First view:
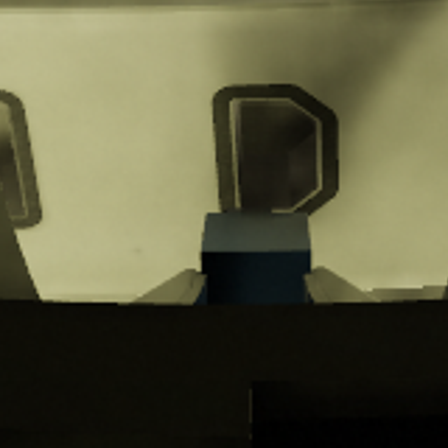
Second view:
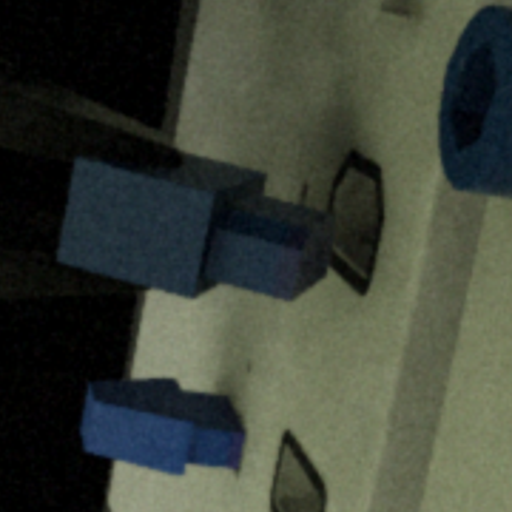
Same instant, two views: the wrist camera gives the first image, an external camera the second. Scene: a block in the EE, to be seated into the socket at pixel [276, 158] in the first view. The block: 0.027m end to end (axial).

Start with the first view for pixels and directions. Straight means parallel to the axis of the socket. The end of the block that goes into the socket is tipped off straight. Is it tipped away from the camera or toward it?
away
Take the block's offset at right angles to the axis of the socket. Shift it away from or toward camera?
Toward
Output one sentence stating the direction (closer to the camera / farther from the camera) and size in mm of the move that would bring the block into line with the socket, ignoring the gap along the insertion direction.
Move it 12.9 mm closer to the camera.
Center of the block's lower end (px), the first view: (257, 268)
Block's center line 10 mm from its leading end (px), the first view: (257, 292)
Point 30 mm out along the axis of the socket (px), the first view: (277, 330)
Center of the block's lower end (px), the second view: (317, 255)
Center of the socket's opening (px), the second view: (353, 217)
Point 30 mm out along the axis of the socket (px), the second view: (112, 180)
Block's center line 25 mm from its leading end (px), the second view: (114, 201)
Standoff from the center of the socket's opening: 7.3 mm
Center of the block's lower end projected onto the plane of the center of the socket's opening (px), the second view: (377, 264)
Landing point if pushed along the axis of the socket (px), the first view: (258, 229)
